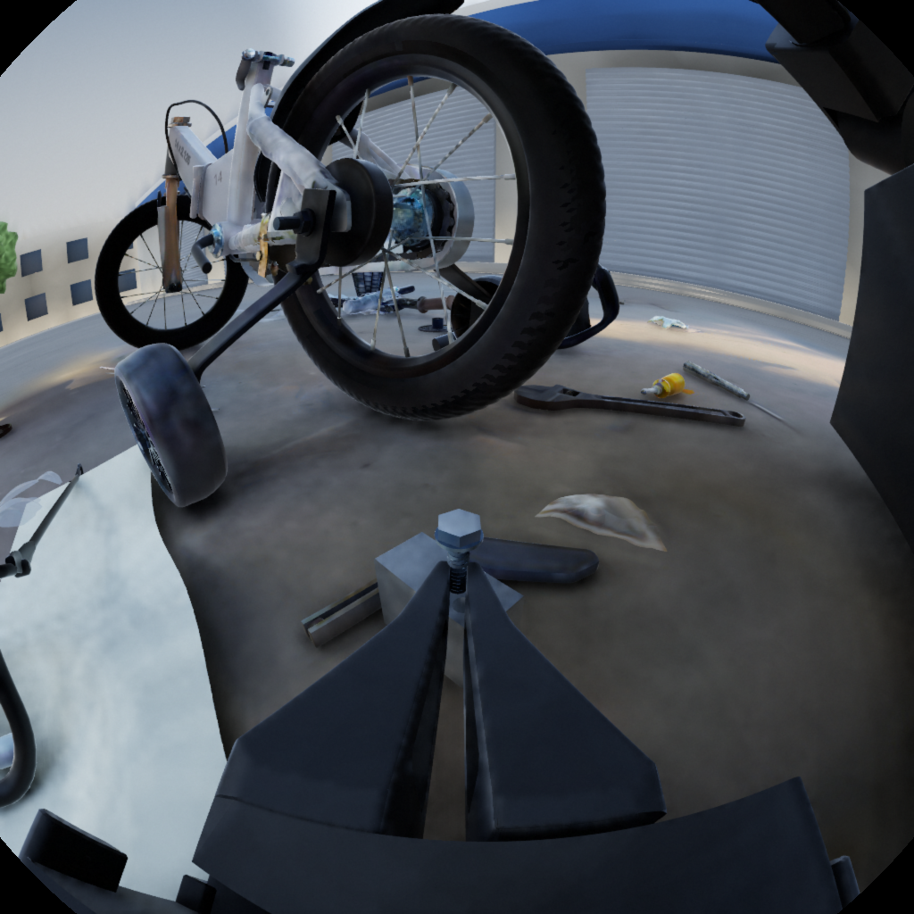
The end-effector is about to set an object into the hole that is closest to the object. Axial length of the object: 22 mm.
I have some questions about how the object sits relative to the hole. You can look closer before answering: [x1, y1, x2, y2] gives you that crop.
[350, 520, 540, 710]
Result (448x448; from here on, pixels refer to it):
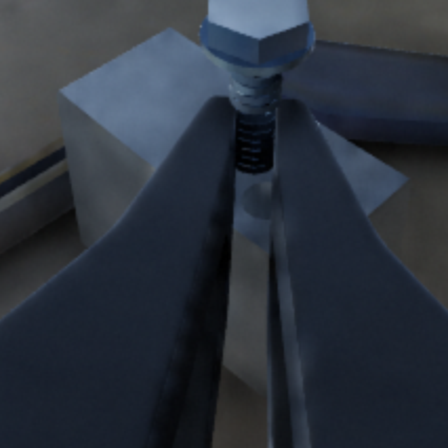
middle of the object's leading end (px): (253, 156)
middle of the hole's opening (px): (266, 200)
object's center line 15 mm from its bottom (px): (256, 55)
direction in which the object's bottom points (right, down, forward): [-0.02, 0.89, 0.45]
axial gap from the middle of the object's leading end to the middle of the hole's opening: 17 mm
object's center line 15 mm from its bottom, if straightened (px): (254, 56)
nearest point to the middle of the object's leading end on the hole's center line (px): (268, 109)
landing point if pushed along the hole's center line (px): (253, 247)
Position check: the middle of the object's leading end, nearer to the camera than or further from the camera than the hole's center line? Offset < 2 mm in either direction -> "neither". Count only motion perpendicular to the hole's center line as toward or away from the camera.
nearer
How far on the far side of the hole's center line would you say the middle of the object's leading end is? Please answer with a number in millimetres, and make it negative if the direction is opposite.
-8
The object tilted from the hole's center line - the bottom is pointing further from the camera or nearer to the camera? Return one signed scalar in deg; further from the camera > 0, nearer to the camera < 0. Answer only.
-1
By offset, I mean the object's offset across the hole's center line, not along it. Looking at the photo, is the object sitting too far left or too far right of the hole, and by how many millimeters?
Too far left, 2 mm
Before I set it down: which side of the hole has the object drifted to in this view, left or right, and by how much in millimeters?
Left, 2 millimeters
